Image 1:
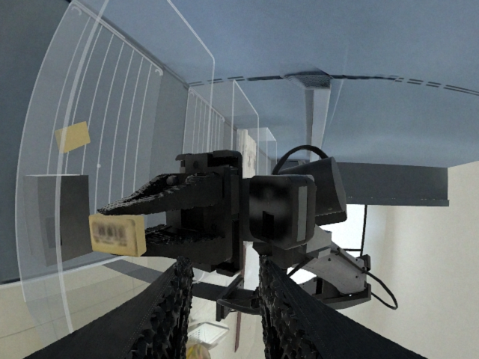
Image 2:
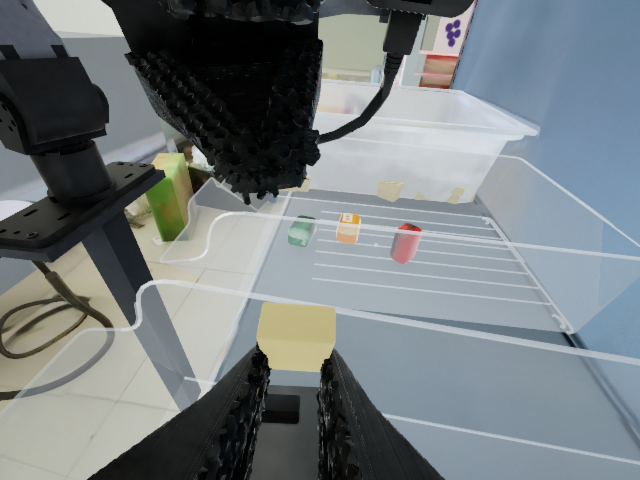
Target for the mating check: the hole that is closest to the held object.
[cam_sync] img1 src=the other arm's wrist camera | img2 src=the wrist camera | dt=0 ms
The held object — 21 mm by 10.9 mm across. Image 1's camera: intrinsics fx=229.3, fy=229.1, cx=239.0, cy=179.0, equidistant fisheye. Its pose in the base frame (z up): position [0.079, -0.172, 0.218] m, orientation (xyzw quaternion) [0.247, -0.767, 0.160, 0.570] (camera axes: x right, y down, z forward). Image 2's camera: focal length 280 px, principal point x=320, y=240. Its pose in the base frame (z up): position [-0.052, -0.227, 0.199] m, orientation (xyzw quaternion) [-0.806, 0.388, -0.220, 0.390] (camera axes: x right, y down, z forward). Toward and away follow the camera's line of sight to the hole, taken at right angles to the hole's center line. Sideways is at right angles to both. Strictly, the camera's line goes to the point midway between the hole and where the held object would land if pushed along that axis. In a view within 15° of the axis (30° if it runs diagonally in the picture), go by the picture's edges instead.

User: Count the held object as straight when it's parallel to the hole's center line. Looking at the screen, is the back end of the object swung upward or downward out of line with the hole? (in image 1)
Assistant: upward
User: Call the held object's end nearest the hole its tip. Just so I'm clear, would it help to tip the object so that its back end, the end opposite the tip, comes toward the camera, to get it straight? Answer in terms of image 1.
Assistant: Yes
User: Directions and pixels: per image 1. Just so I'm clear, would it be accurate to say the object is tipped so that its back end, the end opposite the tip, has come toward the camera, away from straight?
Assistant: No
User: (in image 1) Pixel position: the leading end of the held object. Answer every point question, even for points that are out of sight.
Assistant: x=95, y=231
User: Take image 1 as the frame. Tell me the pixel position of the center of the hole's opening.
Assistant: x=53, y=232
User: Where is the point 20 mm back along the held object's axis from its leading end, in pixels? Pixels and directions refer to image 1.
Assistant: x=122, y=234
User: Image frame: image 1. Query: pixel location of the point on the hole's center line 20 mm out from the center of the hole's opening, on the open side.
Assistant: x=66, y=238
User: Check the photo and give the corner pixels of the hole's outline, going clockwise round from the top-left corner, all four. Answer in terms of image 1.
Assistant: x=45, y=218, x=59, y=216, x=62, y=245, x=49, y=249
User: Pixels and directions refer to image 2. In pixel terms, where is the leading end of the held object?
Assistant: x=296, y=355
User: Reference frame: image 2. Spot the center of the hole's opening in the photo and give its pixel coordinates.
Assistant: x=275, y=408
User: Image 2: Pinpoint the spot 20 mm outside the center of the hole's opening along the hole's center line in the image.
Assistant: x=273, y=388
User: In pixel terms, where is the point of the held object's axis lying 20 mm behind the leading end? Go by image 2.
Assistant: x=296, y=336
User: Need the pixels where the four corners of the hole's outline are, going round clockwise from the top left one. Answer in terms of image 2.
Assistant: x=254, y=393, x=300, y=395, x=298, y=424, x=249, y=422
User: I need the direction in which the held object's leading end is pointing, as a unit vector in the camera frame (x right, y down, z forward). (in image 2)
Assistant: [-0.07, 0.61, 0.79]
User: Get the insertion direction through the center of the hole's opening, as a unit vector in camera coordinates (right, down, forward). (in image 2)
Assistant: [-0.05, 0.80, 0.60]
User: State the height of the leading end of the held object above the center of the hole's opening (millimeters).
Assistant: 52.9
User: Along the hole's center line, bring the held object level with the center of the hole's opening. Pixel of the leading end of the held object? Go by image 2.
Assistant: x=296, y=416
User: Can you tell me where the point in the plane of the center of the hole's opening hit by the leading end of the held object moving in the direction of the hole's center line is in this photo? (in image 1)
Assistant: x=55, y=218
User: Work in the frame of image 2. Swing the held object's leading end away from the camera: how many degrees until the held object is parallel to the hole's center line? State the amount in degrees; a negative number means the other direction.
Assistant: -15
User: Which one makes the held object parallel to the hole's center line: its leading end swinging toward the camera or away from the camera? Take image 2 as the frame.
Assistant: toward
